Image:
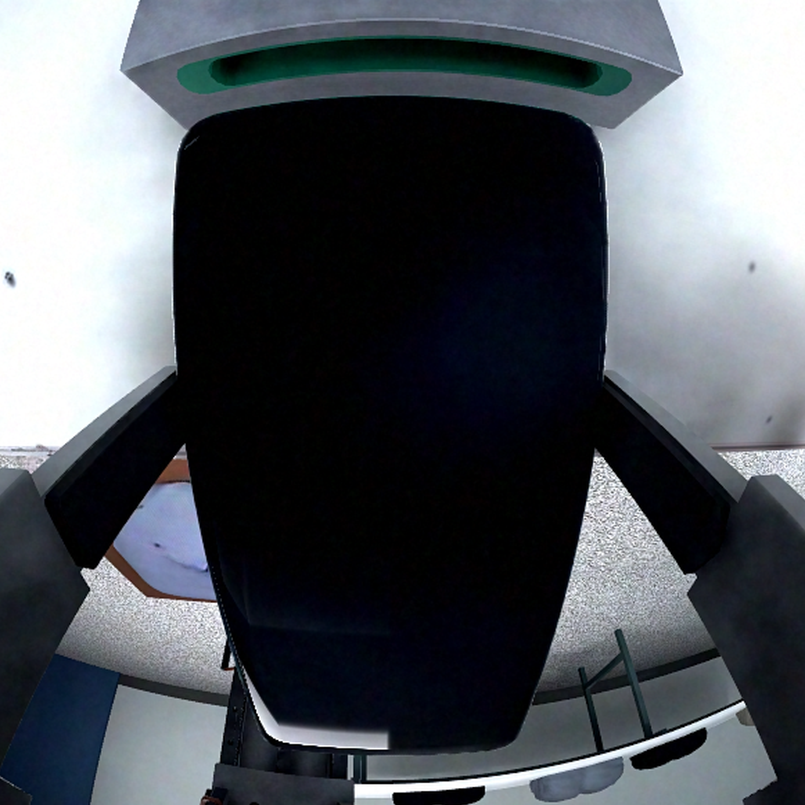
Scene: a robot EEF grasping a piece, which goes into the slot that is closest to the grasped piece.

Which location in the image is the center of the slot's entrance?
[409, 54]

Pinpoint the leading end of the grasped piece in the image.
[389, 99]

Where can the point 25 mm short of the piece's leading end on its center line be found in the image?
[389, 218]

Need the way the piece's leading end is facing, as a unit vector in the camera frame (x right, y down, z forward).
[0.00, -0.96, -0.29]

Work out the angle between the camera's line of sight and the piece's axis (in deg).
60.4

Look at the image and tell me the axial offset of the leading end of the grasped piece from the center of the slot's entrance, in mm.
14.1

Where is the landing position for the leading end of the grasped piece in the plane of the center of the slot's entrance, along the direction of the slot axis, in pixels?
[388, 47]

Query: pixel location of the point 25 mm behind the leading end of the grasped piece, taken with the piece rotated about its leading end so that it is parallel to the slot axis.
[392, 216]

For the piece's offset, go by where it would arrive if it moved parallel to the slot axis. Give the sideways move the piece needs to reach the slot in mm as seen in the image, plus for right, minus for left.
+4.1 mm

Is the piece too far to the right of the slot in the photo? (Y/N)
N

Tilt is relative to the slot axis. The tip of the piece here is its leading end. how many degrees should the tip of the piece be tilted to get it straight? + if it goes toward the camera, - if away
-2.8°

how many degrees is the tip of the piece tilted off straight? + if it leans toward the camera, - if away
+2.8°

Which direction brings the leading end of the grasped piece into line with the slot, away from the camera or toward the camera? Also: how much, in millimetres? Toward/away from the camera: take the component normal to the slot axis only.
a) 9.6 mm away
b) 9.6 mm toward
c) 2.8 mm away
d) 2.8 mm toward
c
